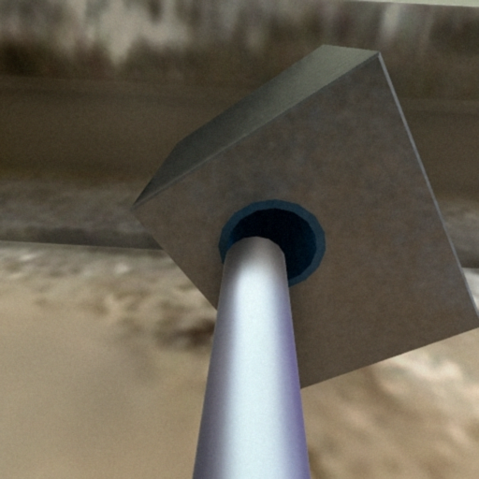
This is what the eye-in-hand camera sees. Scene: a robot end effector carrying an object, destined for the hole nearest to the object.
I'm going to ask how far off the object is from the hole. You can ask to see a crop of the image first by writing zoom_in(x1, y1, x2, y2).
zoom_in(140, 160, 390, 410)
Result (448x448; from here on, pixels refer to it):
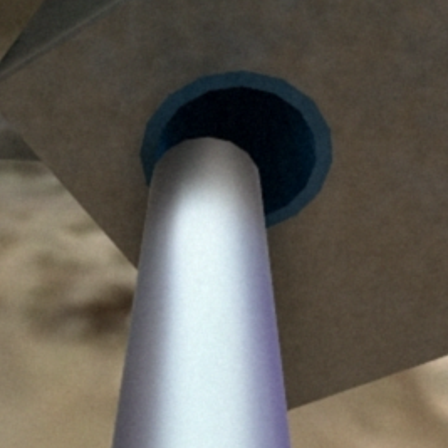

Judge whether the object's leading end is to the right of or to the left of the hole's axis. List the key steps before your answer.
Leading end at [205, 184], hole at [235, 158]
Gap along the axis ≈ 1.3 mm
Pushed straight in, it lands at [205, 177]
Its miss has a component of 30.8 px left
Scale that way ≈ 9.55 px/mm
Offset = 30.8 / 9.55 = 3.2 mm
Answer: left

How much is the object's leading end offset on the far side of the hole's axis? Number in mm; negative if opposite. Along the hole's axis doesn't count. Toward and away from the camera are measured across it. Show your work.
Leading end at [205, 184], hole at [235, 158]
Gap along the axis ≈ 1.3 mm
Pushed straight in, it lands at [205, 177]
Its miss has a component of 17.4 px to the far side
Scale that way ≈ 7.98 px/mm
Offset = 17.4 / 7.98 = 2.2 mm
Answer: +2.2
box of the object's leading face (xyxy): [151, 137, 260, 227]
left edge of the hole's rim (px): [155, 161]
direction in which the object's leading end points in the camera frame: [0.05, -0.52, 0.86]
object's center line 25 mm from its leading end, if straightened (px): [205, 391]
